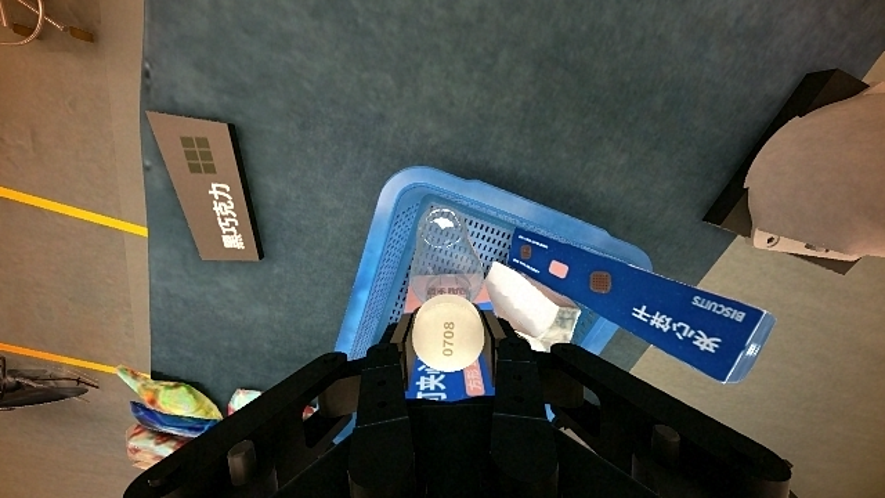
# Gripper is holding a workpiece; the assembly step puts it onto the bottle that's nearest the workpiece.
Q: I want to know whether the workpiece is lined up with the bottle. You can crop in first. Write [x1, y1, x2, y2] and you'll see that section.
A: [370, 220, 550, 400]
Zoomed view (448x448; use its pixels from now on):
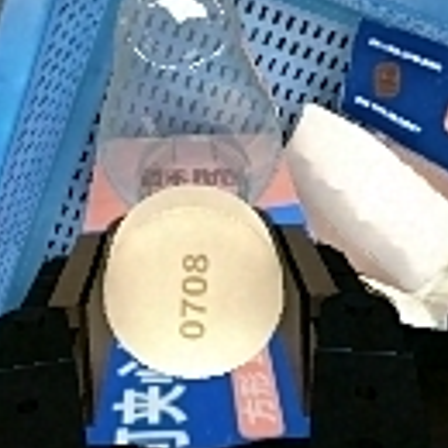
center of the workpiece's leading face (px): [192, 261]
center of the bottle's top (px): [196, 205]
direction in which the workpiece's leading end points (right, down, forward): [0.00, -0.16, 0.99]
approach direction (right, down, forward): [-0.03, -0.37, 0.93]
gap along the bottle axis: 37 mm
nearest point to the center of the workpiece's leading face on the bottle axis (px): [204, 296]
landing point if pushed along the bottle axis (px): [186, 174]
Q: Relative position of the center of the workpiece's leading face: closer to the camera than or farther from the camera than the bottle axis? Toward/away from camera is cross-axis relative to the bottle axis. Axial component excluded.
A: closer
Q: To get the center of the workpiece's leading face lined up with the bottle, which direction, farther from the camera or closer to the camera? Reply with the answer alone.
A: farther
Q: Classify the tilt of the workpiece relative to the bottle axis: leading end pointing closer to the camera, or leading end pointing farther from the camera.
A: farther
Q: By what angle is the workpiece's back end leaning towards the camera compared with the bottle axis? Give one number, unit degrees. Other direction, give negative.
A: 13
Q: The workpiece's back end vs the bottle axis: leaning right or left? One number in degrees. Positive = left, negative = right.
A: 0
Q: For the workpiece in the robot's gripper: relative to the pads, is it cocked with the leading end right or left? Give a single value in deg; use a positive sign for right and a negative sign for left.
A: 0
